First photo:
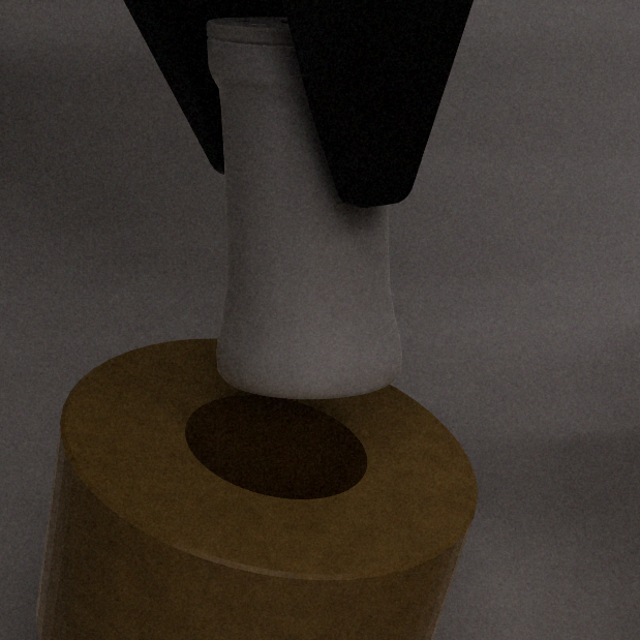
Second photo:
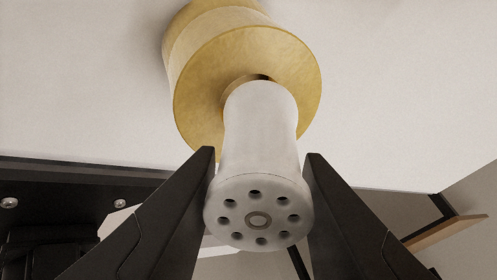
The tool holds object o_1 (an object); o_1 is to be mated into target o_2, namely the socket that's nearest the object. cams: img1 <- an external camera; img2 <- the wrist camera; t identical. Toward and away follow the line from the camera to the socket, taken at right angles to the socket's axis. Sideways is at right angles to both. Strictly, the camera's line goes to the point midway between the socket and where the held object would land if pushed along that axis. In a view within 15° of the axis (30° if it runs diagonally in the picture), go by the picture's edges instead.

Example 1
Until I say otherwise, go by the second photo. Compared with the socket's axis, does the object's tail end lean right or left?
left
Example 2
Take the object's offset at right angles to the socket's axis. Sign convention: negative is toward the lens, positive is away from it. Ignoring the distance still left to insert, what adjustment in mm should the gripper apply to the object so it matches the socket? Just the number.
3
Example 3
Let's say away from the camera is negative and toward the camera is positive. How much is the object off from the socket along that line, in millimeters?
+3 mm
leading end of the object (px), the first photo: (310, 375)
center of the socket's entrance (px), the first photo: (277, 444)
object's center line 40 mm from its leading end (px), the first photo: (306, 127)
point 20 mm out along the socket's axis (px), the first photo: (300, 343)
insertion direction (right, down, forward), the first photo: [-0.27, 0.79, 0.55]
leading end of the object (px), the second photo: (260, 112)
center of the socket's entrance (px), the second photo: (252, 105)
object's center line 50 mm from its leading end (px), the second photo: (258, 204)
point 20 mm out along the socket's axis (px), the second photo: (265, 128)
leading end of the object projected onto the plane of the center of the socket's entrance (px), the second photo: (251, 98)
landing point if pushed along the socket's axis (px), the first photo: (294, 440)
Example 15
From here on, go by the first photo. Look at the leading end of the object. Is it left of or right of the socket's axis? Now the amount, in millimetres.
right, 3 mm
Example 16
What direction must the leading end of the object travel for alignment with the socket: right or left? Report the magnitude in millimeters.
left, 3 mm
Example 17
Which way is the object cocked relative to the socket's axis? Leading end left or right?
right
